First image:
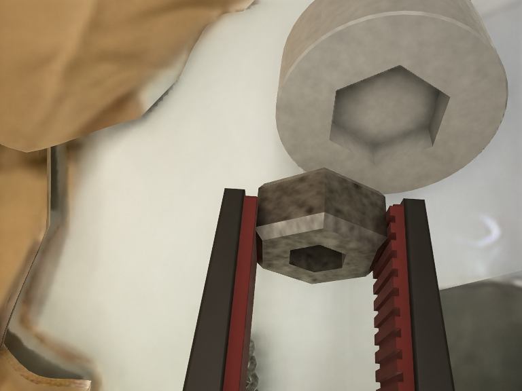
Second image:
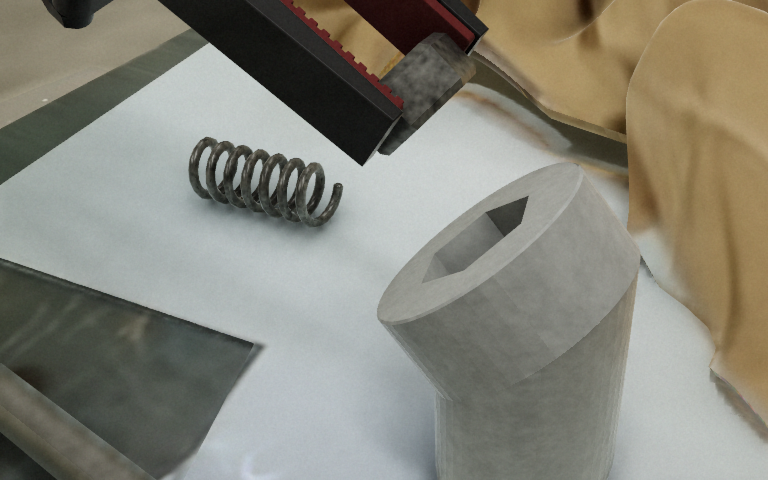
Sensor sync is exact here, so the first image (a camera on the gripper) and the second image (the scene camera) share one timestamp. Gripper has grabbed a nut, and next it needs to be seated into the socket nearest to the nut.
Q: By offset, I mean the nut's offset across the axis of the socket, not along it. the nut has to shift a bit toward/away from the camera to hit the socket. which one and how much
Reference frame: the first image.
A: toward, 2.1 mm

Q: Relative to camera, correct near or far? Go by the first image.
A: Near

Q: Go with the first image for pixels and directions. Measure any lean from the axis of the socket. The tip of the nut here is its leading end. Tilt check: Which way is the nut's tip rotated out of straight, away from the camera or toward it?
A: The tip is rotated 9° toward the camera.

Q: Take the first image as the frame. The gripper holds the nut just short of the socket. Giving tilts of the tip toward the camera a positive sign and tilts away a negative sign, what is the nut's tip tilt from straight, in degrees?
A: +9°

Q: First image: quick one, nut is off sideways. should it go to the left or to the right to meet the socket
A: to the right

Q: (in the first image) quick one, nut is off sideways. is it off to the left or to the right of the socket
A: to the left

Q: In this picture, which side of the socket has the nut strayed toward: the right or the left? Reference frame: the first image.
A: It has strayed toward the left.

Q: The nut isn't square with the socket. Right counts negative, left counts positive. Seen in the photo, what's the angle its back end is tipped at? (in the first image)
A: 2°

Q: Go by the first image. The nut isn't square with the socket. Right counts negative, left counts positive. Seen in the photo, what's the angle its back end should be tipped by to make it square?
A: -2°

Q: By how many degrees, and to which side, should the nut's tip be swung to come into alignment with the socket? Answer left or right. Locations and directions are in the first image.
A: 2 degrees, left
